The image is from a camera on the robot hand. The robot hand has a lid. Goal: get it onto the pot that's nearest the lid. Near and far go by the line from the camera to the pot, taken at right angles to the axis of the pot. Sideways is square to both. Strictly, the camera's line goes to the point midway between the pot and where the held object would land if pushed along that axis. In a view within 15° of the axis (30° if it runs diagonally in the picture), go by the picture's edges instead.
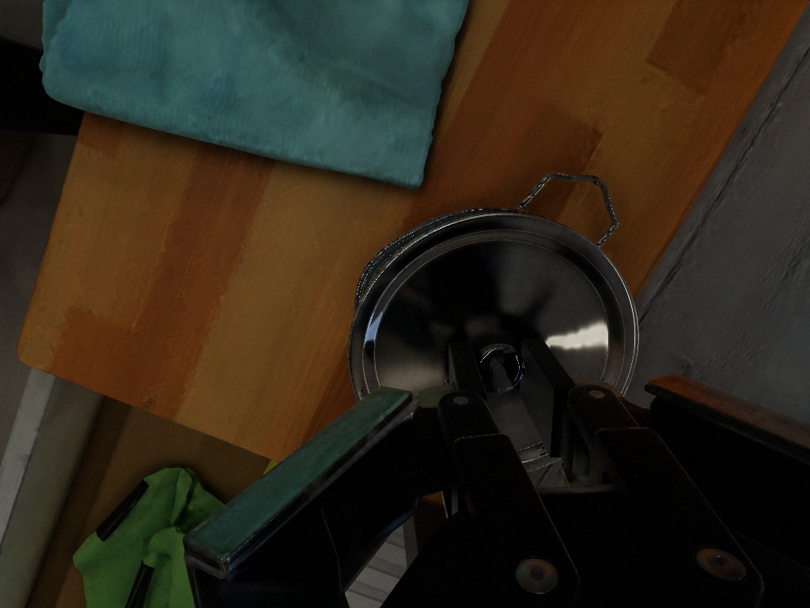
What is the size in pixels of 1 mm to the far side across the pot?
2.4
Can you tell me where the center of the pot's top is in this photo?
(481, 330)
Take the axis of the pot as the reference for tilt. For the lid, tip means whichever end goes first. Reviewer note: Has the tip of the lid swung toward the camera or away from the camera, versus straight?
The tip has swung 4° toward the camera.
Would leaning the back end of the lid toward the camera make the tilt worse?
No
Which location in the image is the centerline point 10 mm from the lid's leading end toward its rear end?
(497, 367)
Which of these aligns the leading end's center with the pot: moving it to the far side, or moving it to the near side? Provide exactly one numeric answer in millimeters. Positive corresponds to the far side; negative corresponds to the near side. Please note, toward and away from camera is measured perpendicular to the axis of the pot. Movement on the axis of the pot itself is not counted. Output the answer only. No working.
0.6
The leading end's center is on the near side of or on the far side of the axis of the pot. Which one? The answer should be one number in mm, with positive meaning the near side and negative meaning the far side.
0.6
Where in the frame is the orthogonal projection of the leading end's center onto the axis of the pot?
(495, 355)
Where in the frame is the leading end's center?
(491, 354)
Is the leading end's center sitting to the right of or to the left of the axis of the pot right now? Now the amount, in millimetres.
Left, 0.9 mm
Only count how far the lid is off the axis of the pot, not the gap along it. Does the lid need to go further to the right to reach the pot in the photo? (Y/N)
Y
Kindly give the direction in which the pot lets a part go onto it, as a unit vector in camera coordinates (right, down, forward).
[-0.02, -0.27, 0.96]
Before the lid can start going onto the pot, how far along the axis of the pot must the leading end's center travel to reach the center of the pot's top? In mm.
26.9 mm
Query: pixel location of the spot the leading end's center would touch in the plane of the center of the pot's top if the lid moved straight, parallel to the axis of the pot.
(479, 329)
